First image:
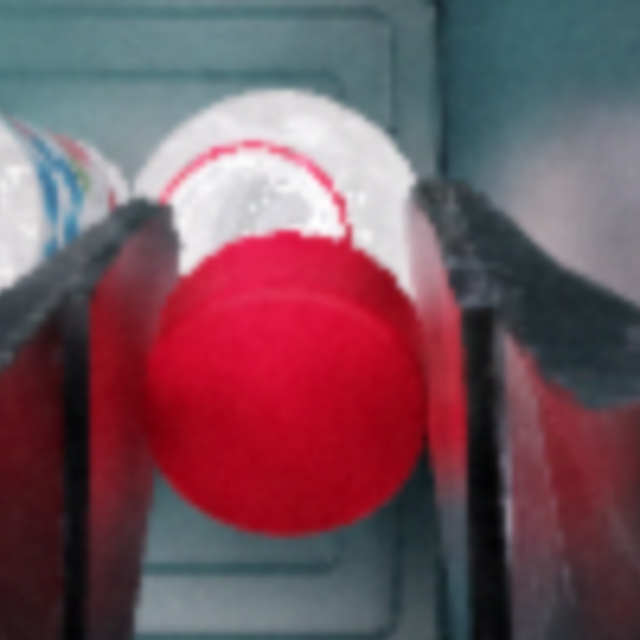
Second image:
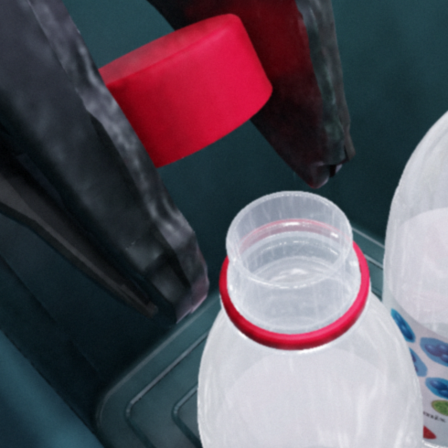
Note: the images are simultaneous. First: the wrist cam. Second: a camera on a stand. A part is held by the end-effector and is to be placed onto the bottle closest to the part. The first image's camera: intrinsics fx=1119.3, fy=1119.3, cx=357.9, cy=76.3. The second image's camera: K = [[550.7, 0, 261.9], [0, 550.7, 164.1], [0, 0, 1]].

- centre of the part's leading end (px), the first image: (291,353)
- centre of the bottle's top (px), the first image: (242,243)
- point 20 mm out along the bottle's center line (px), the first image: (226,242)
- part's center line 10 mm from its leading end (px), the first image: (285,401)
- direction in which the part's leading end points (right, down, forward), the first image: [0.00, -0.28, 0.96]
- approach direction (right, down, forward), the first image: [0.00, 0.15, 0.99]
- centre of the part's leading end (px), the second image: (185,125)
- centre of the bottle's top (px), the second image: (288,235)
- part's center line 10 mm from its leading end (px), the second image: (158,71)
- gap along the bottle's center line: 26.6 mm
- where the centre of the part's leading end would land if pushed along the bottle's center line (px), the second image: (212,229)
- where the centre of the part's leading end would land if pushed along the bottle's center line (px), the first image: (301,335)

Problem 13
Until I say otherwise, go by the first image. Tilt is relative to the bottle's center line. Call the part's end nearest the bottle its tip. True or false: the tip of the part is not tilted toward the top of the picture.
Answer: False

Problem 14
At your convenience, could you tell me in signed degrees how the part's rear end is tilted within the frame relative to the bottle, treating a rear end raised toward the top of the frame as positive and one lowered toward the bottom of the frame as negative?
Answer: -25°

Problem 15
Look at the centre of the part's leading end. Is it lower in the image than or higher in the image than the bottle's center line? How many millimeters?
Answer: lower, 12.9 mm

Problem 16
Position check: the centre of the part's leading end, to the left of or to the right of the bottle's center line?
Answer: right

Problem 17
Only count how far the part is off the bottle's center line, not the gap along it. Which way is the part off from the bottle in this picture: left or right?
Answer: right

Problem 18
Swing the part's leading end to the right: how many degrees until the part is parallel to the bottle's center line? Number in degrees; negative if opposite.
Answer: 0

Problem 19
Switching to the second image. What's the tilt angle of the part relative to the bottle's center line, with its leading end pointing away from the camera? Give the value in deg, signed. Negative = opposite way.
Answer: -21

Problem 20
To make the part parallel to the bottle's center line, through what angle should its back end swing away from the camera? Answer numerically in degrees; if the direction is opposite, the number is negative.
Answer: -21

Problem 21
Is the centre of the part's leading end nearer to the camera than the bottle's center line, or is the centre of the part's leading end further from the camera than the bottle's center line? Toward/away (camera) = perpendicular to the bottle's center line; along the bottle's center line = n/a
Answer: further

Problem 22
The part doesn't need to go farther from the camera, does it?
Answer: No, it doesn't.
